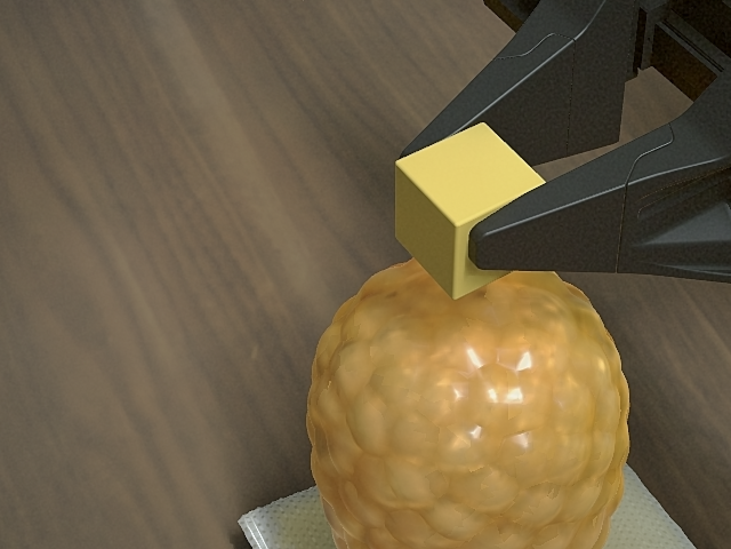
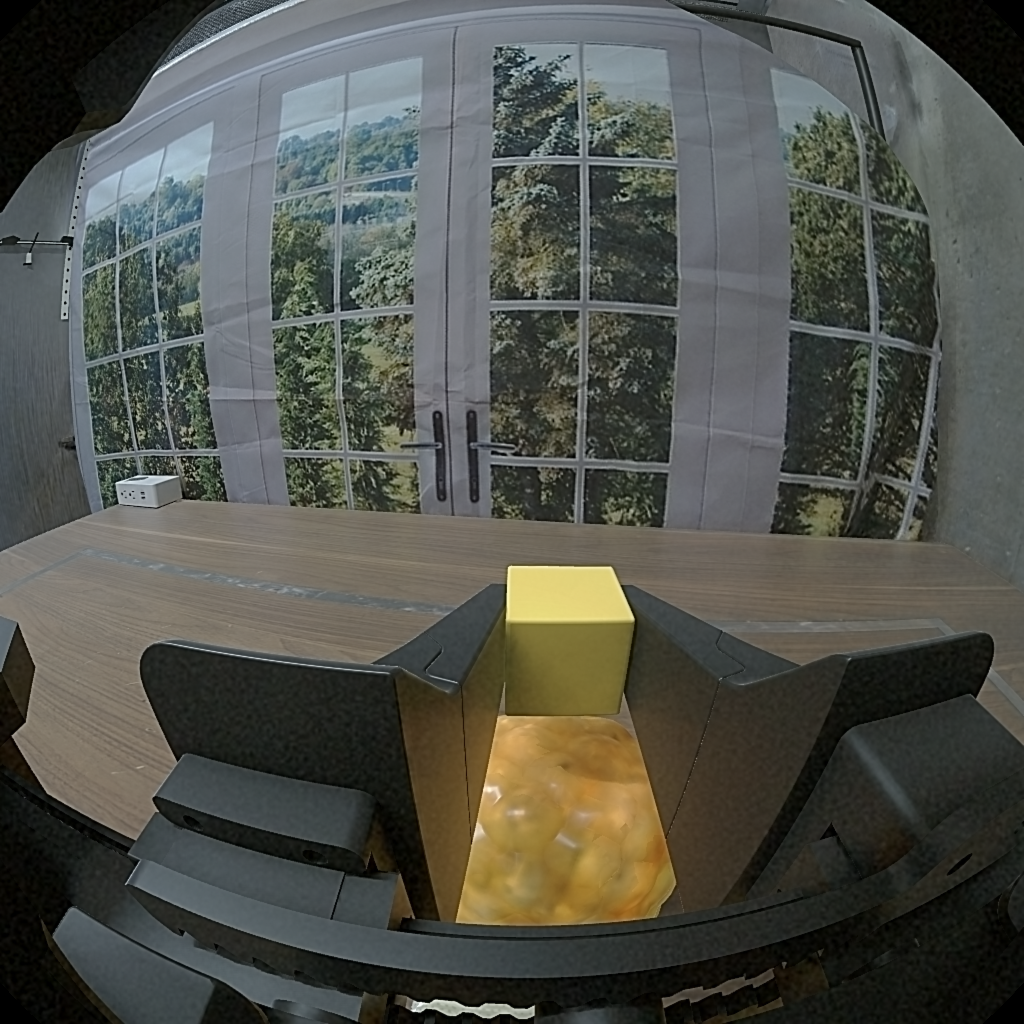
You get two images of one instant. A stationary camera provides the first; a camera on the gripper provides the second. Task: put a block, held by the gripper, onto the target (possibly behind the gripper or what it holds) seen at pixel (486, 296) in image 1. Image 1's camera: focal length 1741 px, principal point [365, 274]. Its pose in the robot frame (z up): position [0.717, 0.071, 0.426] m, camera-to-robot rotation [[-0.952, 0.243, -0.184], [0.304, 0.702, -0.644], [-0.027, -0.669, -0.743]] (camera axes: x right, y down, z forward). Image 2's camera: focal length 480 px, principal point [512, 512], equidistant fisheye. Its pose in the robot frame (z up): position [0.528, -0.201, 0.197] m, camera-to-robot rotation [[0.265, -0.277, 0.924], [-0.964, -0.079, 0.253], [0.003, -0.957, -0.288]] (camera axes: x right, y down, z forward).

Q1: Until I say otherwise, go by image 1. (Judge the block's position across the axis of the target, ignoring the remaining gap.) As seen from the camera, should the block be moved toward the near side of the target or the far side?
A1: far
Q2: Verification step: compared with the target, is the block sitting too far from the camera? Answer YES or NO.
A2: NO
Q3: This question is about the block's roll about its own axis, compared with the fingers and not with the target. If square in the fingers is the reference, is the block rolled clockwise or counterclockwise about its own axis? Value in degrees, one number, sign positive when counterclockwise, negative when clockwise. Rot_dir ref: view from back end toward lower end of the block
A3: 1
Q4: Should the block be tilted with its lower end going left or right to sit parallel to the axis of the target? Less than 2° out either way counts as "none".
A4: none
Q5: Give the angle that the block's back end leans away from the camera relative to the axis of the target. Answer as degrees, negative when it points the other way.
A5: 1
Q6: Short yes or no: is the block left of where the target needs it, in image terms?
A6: Yes
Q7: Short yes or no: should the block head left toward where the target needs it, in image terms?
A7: No
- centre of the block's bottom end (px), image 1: [467, 248]
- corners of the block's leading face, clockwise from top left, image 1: [393, 237], [479, 197], [541, 259], [453, 302]
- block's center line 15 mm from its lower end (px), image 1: [469, 202]
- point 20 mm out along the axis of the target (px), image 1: [489, 240]
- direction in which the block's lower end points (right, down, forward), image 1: [0.01, 0.69, 0.73]
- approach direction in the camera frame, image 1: [0.03, 0.67, 0.74]
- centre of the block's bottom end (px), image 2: [558, 682]
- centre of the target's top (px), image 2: [558, 767]
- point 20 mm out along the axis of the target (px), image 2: [563, 708]
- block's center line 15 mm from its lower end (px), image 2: [563, 628]
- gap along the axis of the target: 22.2 mm
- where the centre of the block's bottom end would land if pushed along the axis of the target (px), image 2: [554, 748]
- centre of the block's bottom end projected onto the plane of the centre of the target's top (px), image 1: [465, 310]
